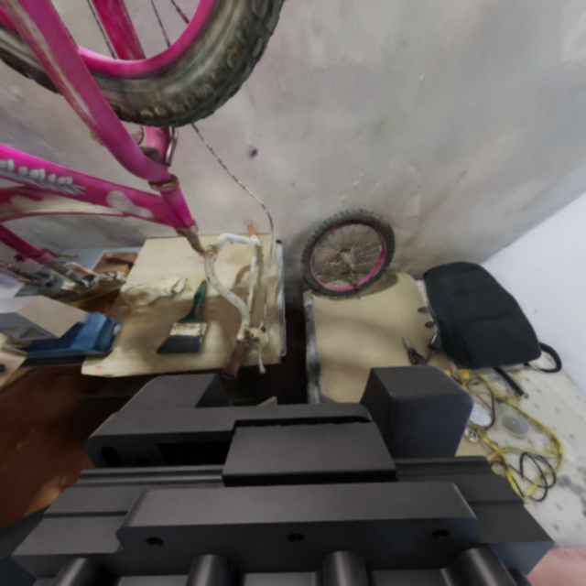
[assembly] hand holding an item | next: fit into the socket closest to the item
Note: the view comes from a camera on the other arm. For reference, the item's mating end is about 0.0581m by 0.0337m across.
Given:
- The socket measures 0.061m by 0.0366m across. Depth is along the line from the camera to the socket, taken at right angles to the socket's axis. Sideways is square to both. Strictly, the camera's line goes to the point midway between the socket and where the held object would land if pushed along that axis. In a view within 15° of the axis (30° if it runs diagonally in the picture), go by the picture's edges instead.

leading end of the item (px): (8, 347)
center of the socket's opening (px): (23, 332)
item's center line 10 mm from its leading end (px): (3, 352)
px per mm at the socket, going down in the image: 0.8
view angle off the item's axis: 72°
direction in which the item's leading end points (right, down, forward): [-0.11, -0.75, 0.66]
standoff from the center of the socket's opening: 36.4 mm
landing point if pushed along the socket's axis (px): (29, 331)
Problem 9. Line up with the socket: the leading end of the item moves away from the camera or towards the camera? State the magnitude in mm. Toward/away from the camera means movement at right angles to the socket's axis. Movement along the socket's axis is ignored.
Can't tell exactly from this view: somewhere between 5.0 mm away and 21.0 mm away. A closer look or another angle would help.
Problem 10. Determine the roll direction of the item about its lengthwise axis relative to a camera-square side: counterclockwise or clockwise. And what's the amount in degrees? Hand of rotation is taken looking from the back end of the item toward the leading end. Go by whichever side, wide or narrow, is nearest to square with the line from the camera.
clockwise, 23°
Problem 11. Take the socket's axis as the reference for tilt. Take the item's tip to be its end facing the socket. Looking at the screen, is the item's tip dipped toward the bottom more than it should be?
No
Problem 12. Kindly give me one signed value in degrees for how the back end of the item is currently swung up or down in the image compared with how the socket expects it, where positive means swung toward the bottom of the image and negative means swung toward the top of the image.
+7°
